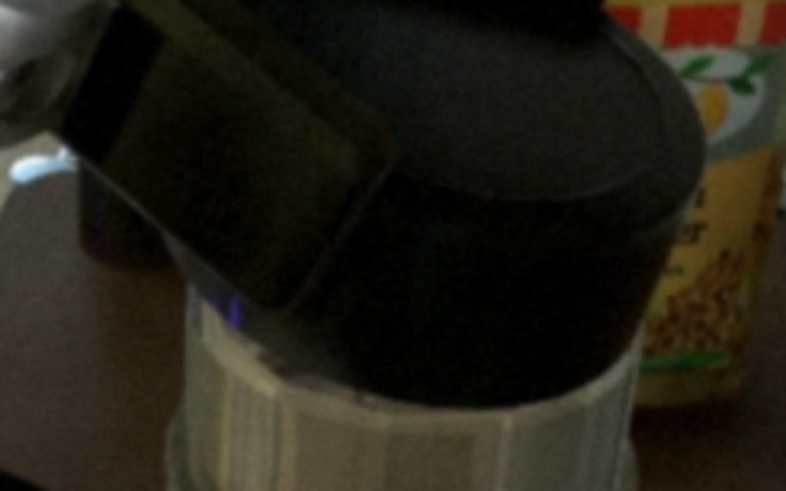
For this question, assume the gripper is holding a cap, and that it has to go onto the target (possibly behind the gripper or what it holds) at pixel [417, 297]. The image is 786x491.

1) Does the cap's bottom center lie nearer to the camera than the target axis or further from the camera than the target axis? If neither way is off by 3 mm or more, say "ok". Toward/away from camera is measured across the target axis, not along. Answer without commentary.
ok

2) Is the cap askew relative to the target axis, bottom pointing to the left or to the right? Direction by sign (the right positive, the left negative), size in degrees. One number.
-10

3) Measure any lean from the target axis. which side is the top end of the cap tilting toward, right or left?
right

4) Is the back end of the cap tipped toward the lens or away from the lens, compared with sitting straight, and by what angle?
Toward the lens, 6°

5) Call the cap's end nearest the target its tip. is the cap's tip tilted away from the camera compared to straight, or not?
yes
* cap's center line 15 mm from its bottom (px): [441, 125]
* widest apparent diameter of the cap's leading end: 499 px
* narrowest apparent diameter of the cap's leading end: 292 px
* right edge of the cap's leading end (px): [642, 295]
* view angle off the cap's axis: 54°
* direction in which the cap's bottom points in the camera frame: [-0.27, 0.76, 0.60]
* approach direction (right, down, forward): [-0.09, 0.85, 0.53]
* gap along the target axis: 7.3 mm
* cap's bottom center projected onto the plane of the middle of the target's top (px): [400, 294]
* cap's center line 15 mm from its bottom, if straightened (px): [416, 114]
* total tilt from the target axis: 12°
